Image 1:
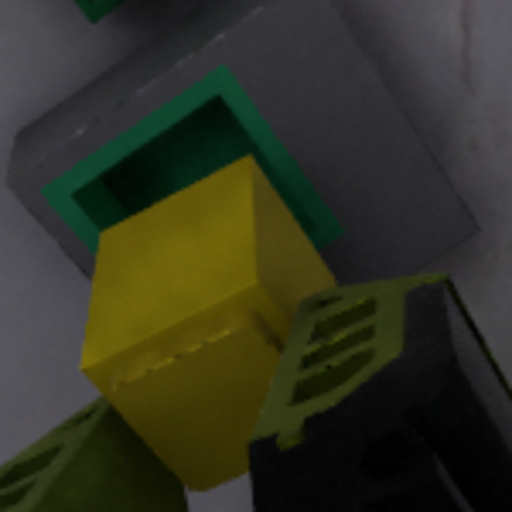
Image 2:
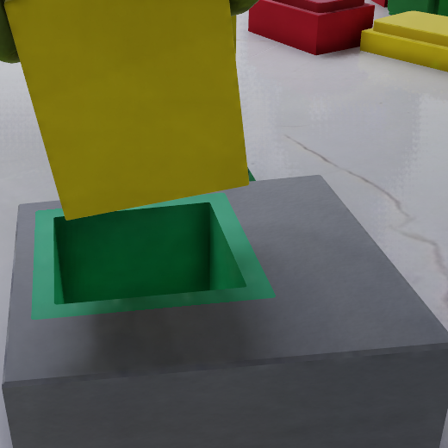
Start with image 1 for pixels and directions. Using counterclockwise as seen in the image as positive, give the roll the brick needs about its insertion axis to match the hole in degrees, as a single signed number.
3
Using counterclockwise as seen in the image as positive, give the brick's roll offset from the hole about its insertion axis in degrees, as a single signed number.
-3
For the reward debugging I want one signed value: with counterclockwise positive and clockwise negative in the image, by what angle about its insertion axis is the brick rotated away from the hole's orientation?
-3°
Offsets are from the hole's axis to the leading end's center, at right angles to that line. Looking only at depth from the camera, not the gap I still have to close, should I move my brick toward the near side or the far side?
Toward the near side.
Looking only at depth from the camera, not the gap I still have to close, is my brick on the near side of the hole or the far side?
It's on the far side.
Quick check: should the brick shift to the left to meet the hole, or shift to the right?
It should shift to the left.
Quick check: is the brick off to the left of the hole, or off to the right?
It's off to the right.
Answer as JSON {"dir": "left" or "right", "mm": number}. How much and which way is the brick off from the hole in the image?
{"dir": "right", "mm": 3}
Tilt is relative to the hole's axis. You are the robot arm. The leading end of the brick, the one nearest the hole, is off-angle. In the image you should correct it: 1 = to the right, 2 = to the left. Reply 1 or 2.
2
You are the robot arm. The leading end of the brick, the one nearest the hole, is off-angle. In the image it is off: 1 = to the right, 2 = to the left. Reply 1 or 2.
1
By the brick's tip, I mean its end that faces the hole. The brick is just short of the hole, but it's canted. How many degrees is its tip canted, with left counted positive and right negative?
-5°
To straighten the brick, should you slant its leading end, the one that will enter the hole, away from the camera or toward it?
away
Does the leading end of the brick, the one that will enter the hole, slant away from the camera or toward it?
toward
